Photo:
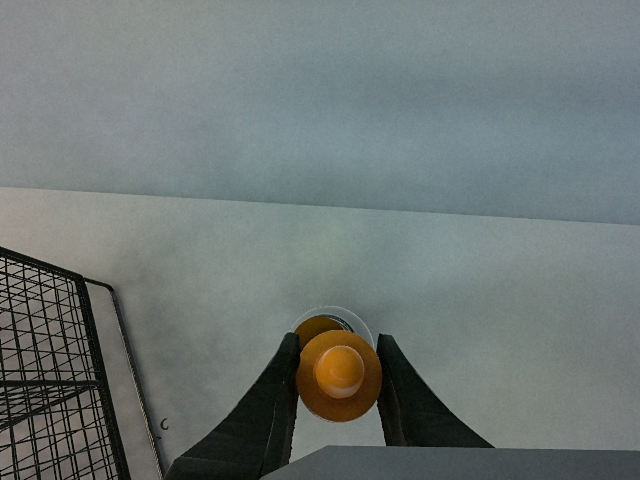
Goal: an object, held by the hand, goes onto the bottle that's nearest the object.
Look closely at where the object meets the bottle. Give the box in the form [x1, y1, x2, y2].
[210, 280, 410, 480]
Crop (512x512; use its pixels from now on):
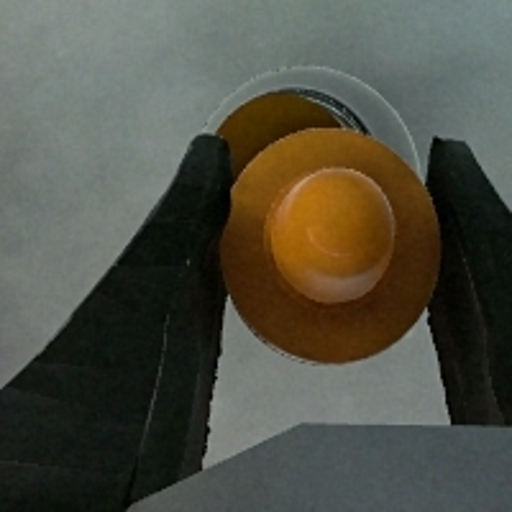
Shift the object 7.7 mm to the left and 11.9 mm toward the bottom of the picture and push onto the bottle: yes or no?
No. That move goes the wrong way. Swing the object's rear end 5° to the left and 6° toward the bottom of the picture, pivoting on its leading end. Move the object 7.7 mm to the left and 11.9 mm toward the top of the picture. Then guide it straight on.
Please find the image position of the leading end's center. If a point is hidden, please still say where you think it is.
(324, 249)
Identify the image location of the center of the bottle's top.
(279, 170)
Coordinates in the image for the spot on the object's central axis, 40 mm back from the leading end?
(341, 227)
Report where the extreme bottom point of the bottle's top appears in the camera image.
(279, 253)
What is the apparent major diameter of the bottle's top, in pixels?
160 px
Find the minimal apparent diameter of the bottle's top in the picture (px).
151 px
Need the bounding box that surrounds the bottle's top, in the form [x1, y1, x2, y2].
[204, 93, 355, 252]
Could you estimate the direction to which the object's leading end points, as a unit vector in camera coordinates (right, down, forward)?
[0.00, 0.42, 0.91]
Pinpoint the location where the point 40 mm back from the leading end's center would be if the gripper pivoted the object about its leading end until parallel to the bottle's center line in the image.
(311, 264)
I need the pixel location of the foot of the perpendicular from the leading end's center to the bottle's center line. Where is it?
(275, 168)
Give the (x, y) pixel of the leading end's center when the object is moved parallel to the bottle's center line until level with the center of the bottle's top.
(326, 247)
